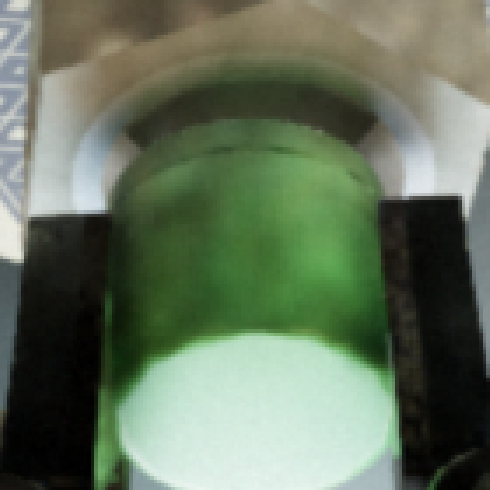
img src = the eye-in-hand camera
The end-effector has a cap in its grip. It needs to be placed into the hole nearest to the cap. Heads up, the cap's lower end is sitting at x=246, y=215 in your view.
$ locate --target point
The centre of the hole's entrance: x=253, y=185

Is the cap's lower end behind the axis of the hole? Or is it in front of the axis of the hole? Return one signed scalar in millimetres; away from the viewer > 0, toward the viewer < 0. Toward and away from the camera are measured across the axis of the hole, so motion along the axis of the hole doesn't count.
2.4
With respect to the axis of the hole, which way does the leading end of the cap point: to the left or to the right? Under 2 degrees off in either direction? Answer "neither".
neither
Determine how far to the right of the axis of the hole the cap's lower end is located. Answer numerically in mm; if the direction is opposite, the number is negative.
-0.7
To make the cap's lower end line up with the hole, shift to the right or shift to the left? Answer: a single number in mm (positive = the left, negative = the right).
-0.7
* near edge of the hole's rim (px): x=249, y=73
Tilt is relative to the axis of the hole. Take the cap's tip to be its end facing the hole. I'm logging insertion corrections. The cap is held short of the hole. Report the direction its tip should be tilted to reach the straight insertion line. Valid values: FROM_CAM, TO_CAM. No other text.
FROM_CAM
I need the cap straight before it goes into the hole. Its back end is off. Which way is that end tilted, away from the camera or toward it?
Away from the camera.
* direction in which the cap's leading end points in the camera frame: [-0.02, -0.76, 0.65]
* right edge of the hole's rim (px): x=405, y=178
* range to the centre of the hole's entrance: 21.5 cm
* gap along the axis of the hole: 1.3 mm
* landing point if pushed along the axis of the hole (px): x=246, y=205
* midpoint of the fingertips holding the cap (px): x=253, y=293
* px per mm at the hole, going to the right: 11.4
